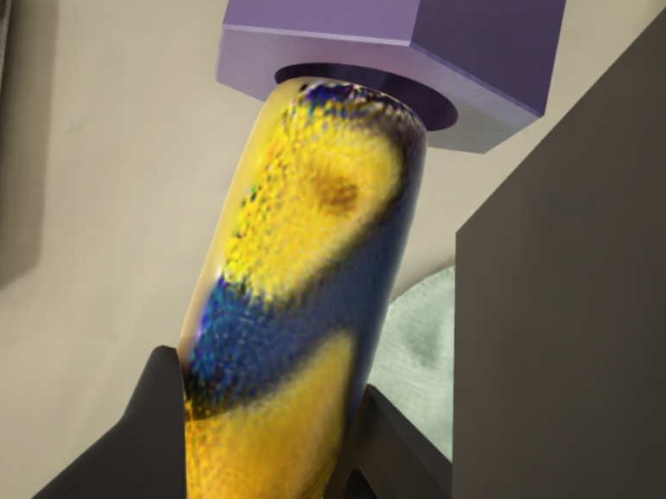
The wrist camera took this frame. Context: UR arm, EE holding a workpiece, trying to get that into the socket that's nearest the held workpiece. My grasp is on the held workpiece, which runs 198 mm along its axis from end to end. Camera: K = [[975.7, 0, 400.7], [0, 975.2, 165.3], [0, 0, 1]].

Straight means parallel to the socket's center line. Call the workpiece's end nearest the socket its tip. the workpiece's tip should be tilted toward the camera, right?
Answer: no
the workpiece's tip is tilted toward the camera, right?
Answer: yes
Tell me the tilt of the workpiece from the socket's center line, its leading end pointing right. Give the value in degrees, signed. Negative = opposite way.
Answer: 4
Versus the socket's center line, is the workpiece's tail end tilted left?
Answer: yes
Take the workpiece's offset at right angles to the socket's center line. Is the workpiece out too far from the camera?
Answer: No
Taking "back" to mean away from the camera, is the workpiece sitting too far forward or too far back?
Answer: too far forward
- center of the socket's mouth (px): (368, 98)
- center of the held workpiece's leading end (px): (359, 90)
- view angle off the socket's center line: 73°
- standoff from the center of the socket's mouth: 1.4 mm
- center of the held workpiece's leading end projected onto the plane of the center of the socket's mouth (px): (361, 83)
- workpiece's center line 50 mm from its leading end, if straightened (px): (288, 393)
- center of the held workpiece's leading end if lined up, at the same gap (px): (366, 106)
